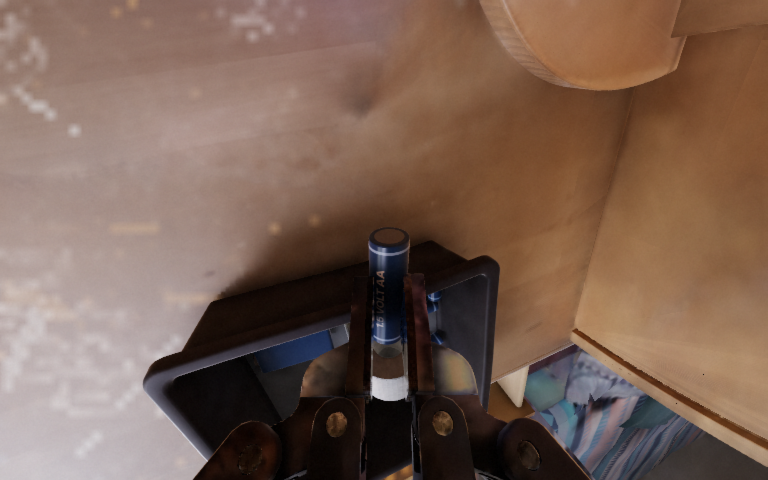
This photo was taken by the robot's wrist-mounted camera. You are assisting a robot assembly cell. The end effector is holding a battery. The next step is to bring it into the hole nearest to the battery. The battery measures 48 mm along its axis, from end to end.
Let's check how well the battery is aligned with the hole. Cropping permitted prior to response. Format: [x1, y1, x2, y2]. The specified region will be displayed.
[300, 240, 490, 430]
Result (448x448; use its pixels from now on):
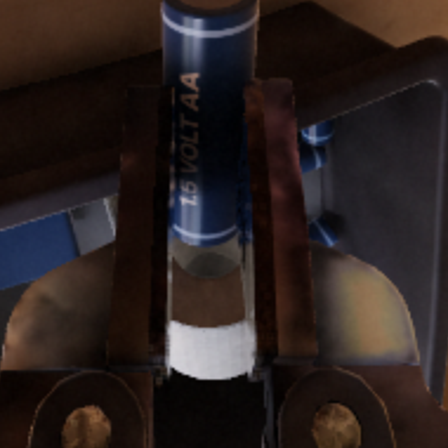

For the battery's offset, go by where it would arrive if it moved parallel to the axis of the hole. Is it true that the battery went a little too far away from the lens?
No

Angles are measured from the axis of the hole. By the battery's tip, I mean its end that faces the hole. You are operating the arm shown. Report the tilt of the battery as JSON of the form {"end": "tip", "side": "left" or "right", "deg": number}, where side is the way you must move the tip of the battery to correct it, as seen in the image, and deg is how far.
{"end": "tip", "side": "right", "deg": 4}

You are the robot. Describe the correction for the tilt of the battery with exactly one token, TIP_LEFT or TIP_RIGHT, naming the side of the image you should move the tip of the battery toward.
TIP_RIGHT

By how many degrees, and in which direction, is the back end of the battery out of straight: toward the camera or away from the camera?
13°, away from the camera

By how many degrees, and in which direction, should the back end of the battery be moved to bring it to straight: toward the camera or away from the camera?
13°, toward the camera

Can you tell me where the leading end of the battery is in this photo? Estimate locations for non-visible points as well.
(203,219)

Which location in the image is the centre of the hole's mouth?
(208,238)

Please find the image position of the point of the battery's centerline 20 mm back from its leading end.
(204,135)

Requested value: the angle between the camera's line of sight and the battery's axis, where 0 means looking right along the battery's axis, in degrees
42°

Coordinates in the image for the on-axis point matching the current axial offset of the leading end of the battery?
(205,204)

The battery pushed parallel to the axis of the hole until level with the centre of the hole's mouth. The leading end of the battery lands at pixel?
(207,253)

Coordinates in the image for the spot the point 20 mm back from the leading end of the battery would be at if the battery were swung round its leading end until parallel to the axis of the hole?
(197,157)
